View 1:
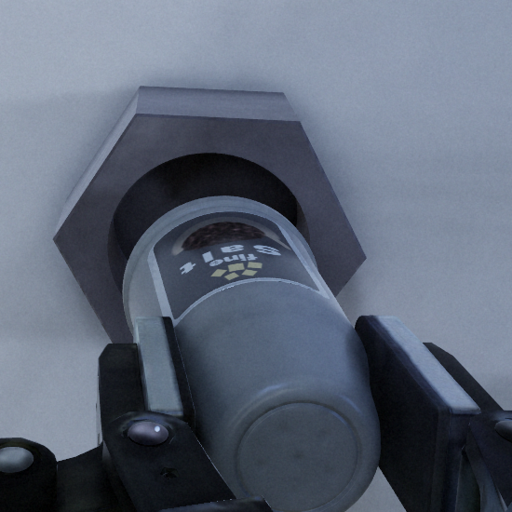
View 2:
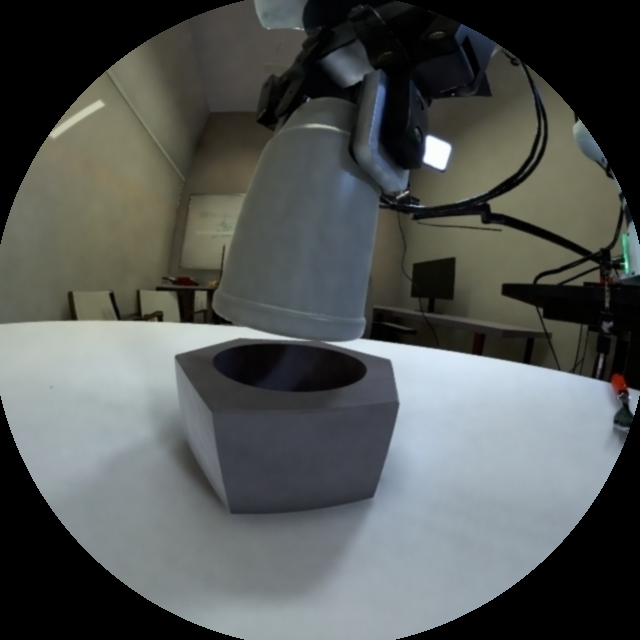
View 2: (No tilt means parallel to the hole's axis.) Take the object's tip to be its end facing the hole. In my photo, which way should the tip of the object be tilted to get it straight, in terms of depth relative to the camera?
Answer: Toward the camera
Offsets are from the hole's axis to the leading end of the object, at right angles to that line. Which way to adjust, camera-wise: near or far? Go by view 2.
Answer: Far.
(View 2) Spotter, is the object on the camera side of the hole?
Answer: Yes
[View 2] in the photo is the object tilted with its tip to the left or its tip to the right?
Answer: left
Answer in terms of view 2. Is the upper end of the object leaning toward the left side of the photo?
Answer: No
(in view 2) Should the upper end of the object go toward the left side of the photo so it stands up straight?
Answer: Yes
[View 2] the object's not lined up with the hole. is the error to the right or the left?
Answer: to the left
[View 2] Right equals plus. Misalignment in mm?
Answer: -1.5 mm
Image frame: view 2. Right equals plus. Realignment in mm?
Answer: 1.5 mm
